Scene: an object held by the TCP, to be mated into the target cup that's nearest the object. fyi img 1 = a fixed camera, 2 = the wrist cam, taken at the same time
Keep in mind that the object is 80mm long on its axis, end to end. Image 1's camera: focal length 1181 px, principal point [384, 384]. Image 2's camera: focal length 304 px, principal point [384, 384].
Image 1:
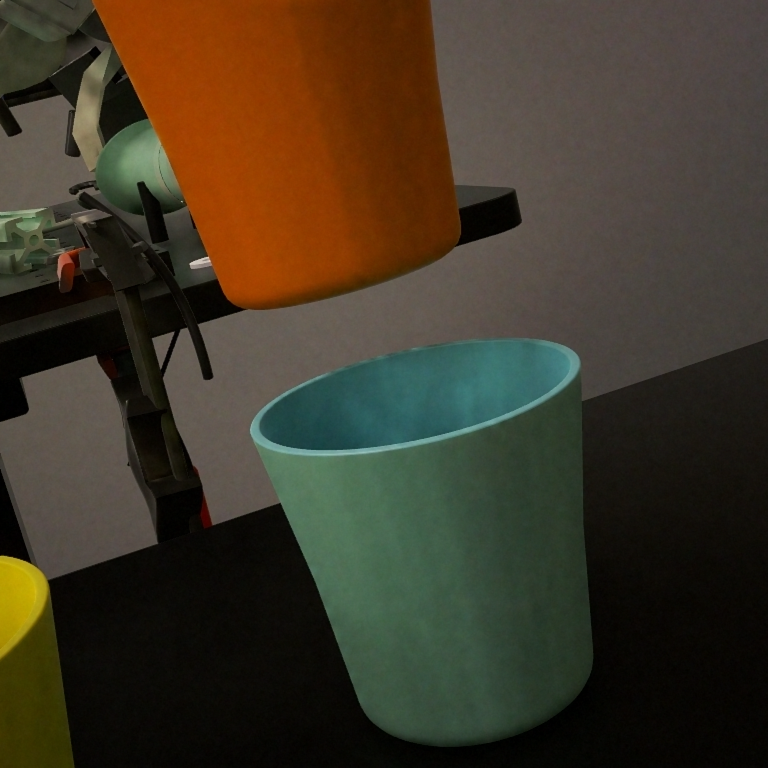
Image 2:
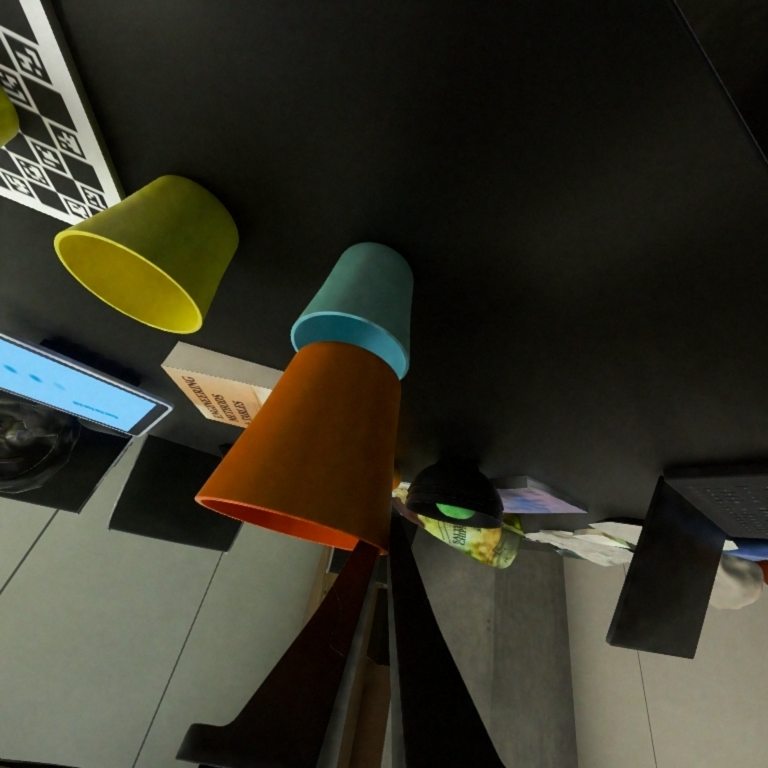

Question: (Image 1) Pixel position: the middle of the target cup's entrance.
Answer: [413, 389]

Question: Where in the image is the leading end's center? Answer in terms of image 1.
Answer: [347, 277]

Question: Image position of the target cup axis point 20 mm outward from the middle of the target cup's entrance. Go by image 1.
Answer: [395, 308]

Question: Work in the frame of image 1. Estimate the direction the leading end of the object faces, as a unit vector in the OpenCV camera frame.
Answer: [0.26, 0.94, 0.24]

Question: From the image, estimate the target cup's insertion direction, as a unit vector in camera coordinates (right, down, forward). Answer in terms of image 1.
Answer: [0.21, 0.94, 0.27]

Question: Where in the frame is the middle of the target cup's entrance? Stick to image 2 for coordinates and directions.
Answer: [349, 355]

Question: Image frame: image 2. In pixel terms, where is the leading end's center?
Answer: [349, 373]

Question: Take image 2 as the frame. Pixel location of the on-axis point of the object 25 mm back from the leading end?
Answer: [335, 413]

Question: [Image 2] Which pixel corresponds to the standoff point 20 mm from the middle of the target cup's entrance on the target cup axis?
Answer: [341, 381]

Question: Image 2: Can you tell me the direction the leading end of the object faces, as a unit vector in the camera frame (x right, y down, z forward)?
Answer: [0.22, -0.81, 0.54]

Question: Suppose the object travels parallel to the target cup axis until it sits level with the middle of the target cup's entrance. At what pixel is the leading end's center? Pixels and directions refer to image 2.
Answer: [360, 337]

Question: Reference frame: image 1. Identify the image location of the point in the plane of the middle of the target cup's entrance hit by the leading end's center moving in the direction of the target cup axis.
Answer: [369, 376]

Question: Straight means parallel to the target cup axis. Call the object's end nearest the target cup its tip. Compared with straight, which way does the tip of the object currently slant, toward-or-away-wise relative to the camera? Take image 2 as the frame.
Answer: Away from the camera

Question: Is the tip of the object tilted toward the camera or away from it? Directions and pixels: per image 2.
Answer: away

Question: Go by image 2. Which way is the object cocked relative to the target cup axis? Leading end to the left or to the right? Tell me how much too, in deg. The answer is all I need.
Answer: 1° right

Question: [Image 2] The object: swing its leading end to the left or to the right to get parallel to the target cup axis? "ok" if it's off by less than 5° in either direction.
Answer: ok

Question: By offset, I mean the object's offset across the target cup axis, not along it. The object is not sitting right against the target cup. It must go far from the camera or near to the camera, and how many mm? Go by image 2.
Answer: Far from the camera, by 22 mm.

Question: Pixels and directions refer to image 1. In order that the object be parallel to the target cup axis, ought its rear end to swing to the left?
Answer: No

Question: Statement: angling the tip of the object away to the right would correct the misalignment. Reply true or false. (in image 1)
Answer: false
